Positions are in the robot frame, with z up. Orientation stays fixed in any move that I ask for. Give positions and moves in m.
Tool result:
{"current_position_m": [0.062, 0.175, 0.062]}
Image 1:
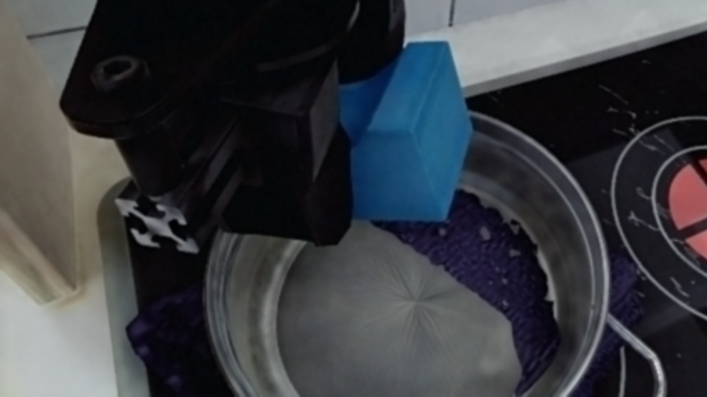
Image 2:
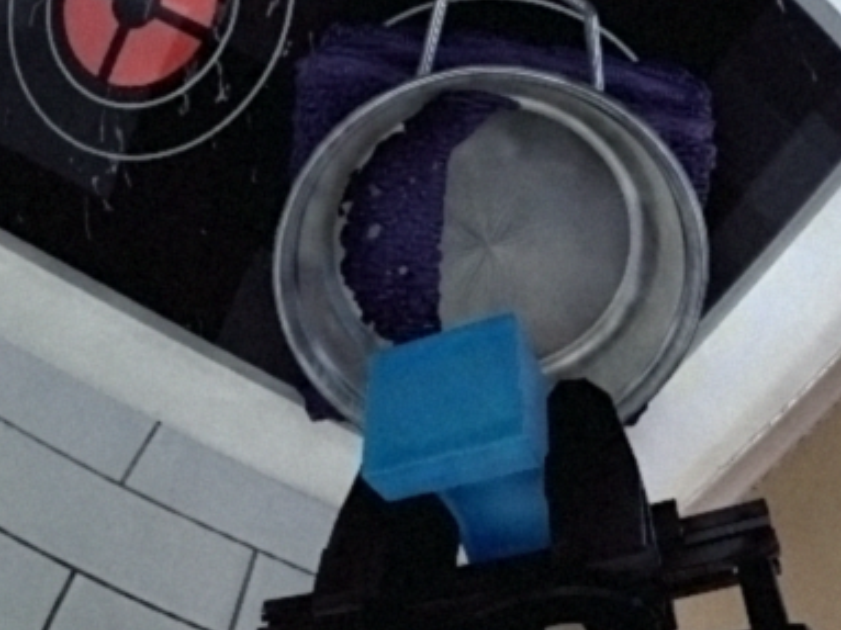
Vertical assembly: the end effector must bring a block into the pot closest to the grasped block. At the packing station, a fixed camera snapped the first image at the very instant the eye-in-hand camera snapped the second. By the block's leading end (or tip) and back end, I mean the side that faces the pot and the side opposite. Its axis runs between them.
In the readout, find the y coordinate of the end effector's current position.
0.175
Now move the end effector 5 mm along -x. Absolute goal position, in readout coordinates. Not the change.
[0.057, 0.175, 0.062]
